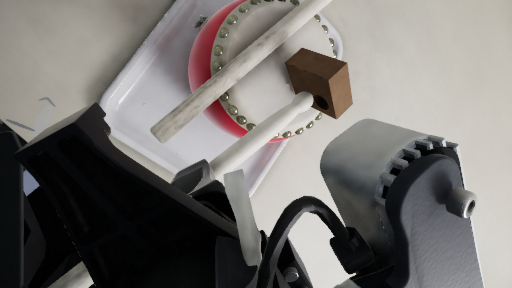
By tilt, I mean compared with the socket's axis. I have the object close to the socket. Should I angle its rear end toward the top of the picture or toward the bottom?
Bottom

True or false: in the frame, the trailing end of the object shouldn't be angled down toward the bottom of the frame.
False

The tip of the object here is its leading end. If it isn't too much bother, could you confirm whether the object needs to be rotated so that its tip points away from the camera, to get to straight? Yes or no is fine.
No

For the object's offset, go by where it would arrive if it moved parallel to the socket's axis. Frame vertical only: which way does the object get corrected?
Toward the bottom
